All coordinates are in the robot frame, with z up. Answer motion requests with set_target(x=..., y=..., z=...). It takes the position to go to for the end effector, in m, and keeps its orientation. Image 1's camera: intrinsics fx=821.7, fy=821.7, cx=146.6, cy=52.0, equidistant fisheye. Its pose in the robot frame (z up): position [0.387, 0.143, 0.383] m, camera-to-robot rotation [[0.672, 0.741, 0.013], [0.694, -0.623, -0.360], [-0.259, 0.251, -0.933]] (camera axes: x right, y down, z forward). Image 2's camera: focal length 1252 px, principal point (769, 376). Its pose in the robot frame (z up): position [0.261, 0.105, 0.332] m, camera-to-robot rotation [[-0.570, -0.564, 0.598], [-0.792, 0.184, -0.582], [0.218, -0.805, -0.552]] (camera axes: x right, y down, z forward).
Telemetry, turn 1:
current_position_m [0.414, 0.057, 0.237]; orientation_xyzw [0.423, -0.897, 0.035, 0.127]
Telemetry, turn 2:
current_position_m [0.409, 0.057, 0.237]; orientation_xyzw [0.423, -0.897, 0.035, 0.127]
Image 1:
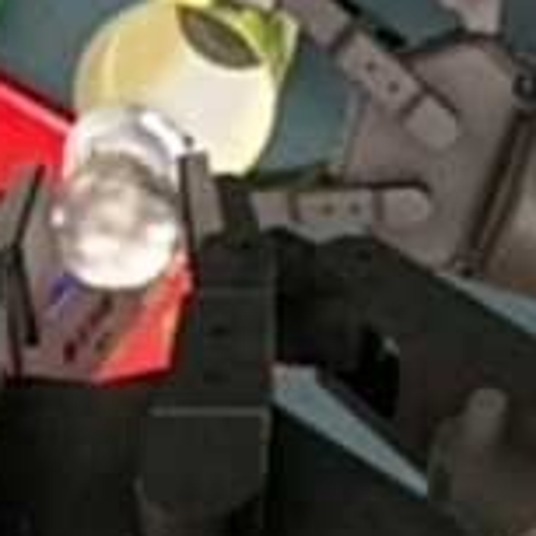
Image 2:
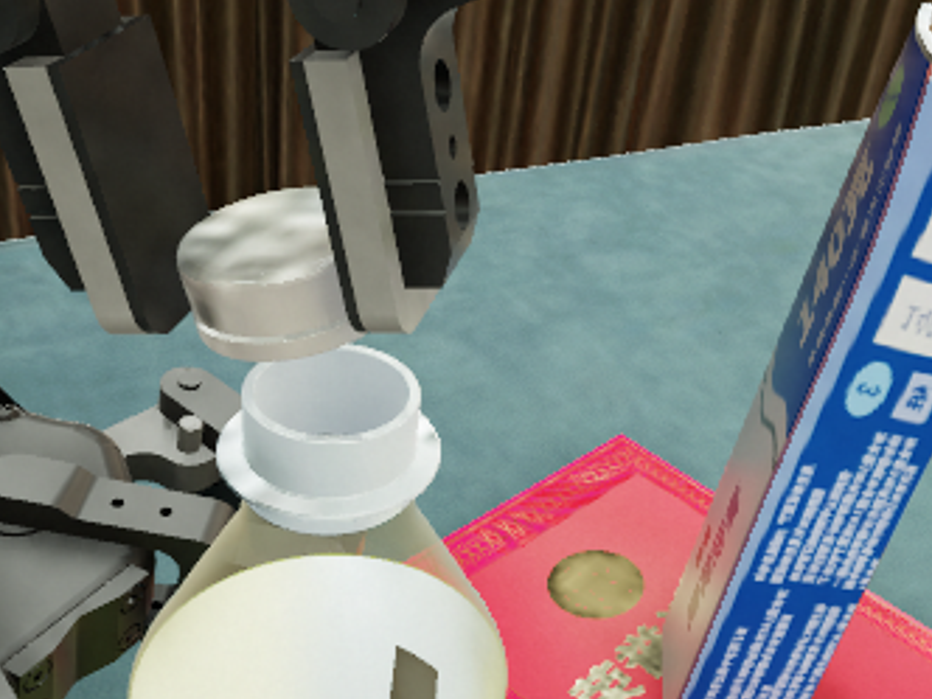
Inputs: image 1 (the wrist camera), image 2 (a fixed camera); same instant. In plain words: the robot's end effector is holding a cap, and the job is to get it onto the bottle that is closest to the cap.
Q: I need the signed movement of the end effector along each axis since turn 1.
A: [-0.005, 0.000, 0.000]
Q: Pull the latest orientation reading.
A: [0.423, -0.897, 0.035, 0.127]
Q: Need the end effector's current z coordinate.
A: 0.237
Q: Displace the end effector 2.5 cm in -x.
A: set_target(x=0.384, y=0.057, z=0.237)
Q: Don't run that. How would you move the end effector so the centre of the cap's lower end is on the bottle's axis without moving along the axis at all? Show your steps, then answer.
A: Now at [0.409, 0.057, 0.237]
Move by [-0.004, -0.003, 0.000]
x: 0.409 - 0.004 = 0.405
y: 0.057 - 0.003 = 0.054
z: 0.237 + 0.000 = 0.237
=> set_target(x=0.405, y=0.054, z=0.237)
